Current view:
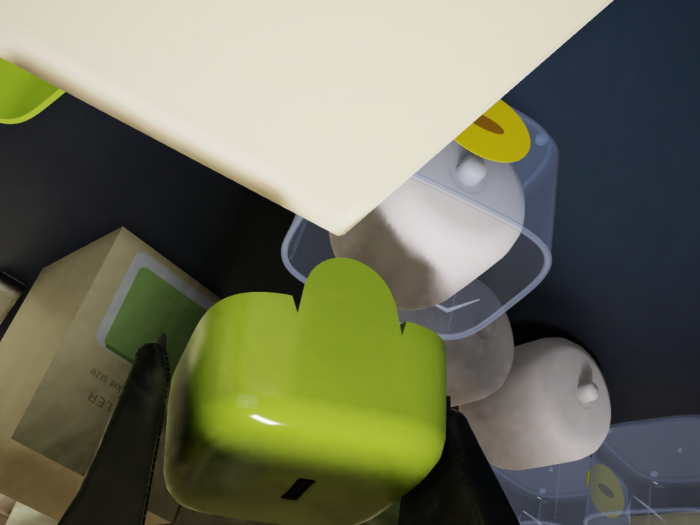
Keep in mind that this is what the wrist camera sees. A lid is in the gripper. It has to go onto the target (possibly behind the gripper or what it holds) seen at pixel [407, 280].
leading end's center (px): (304, 327)
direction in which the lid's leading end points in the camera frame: [0.00, -0.81, 0.59]
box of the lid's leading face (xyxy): [246, 252, 375, 385]
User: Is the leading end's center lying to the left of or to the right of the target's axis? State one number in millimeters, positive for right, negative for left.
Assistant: -16.3
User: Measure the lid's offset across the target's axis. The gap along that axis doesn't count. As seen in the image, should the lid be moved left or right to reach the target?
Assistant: Right
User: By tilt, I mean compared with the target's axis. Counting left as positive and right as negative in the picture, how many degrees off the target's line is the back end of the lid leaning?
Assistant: -14°
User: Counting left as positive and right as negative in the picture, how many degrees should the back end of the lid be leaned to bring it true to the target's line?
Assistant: 14°
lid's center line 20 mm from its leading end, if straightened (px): (271, 425)
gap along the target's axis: 16.0 mm
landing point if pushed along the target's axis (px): (326, 259)
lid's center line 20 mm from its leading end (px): (300, 428)
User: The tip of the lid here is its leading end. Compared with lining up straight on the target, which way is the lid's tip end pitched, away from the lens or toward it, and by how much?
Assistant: Away from the lens, 2°
